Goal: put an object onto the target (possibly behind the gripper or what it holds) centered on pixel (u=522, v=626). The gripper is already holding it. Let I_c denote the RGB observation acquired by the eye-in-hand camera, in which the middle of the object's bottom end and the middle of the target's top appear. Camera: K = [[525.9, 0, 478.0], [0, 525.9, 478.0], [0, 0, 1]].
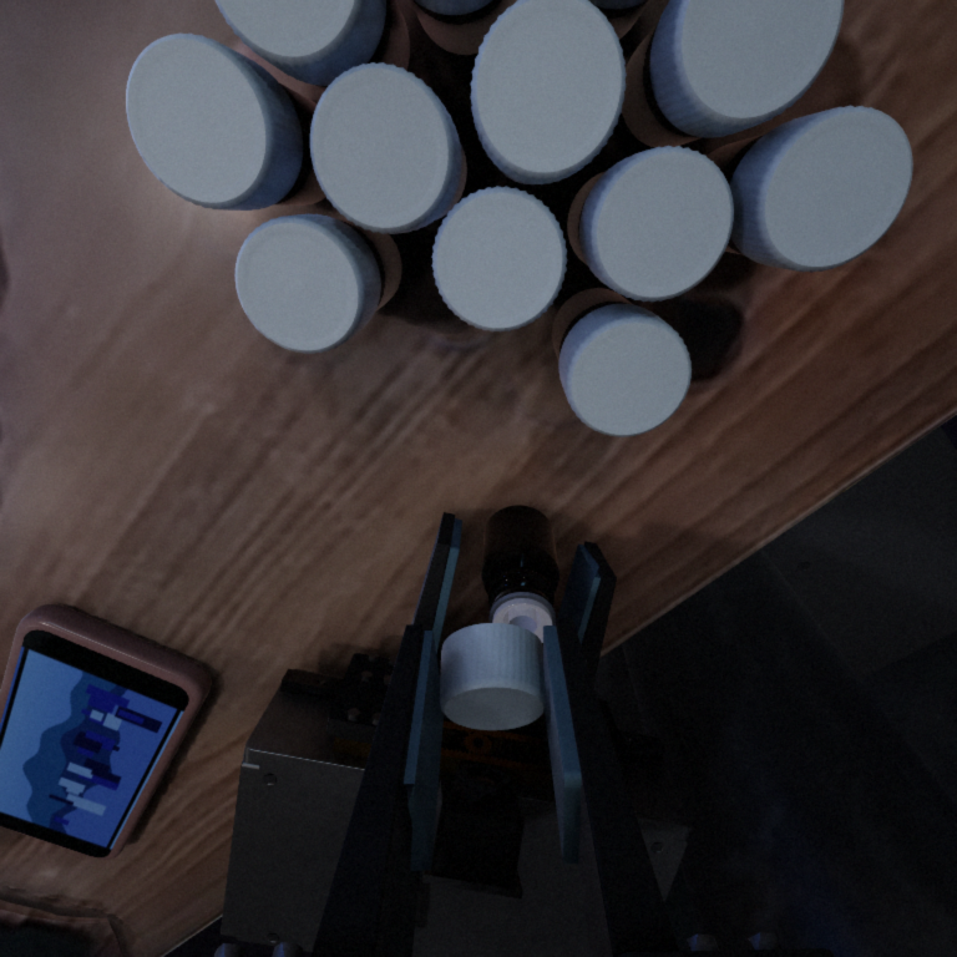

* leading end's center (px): (492, 650)
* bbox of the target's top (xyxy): [492, 603, 552, 649]
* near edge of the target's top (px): (522, 603)
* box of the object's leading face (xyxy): [441, 622, 543, 674]
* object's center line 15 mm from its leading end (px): (493, 706)
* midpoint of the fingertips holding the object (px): (492, 668)
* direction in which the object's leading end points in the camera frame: [0.00, -0.68, 0.73]
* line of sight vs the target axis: 43.0°
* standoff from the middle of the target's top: 9 mm
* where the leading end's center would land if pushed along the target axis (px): (493, 626)

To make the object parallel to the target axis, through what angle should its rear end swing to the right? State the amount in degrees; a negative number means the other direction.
-2.1

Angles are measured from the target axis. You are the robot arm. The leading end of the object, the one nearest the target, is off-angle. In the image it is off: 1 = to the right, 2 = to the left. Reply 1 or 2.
2

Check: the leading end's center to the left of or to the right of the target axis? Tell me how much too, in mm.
left, 8 mm

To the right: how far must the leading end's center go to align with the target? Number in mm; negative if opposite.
8

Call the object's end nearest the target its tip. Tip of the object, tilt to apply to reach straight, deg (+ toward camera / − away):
-15.7°

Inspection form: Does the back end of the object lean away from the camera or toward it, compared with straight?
The back end leans 15.7° away from the camera.
